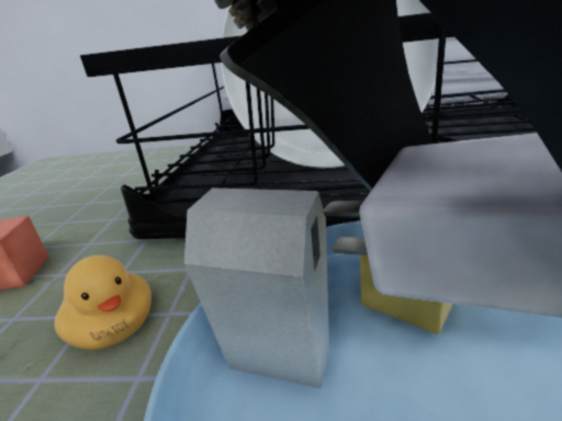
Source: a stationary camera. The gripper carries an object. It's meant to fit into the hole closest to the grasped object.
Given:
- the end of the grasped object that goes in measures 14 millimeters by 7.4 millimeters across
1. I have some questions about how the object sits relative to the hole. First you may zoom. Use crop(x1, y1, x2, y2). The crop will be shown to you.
crop(220, 110, 530, 420)
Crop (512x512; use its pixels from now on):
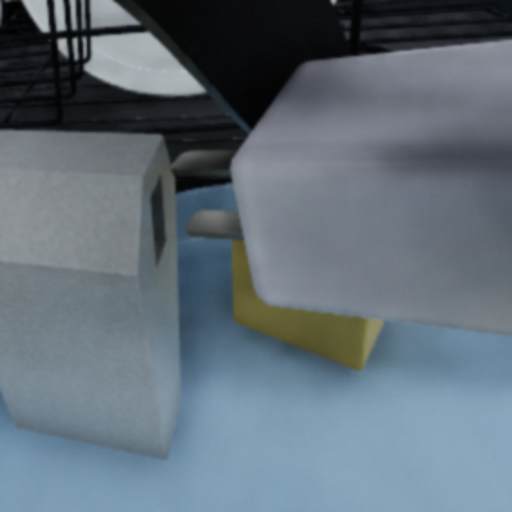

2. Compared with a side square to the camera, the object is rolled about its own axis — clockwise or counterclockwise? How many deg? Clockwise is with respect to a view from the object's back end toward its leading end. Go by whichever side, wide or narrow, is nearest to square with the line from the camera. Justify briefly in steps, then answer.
Across its leading end, its midline runs from (175, 159) to (191, 225)
Square to the camera, that would run from (184, 155) to (182, 231)
So it's rolled about 31° counterclockwise
Final answer: 31° counterclockwise

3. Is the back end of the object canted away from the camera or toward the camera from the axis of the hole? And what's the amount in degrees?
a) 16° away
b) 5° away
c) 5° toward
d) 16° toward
d

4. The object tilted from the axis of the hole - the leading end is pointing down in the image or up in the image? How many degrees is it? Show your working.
Leading end at (183, 193)
30 mm back along its center line: (360, 197)
If it were straight, that would be at (361, 204)
The difference has a component of 5.0 px up in the image
At about 6.23 px/mm, that's 5.0 / 6.23 = 0.8 mm
Its back end leans asin(0.8 / 30) = 2° that way, so its leading end points down in the image
Final answer: 2° down

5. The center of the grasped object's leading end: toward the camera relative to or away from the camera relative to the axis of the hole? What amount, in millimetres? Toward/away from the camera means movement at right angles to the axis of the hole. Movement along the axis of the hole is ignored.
1.5 mm away

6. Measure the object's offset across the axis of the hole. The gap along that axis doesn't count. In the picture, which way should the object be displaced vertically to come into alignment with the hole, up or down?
Down

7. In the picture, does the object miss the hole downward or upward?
It misses upward in the picture.
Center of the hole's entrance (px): (158, 221)
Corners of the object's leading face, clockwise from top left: (183, 150), (198, 215), (183, 236), (167, 169)
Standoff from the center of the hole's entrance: 4.0 mm
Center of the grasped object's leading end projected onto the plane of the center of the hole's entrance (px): (162, 192)
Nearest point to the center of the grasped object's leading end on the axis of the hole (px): (180, 222)
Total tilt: 16°
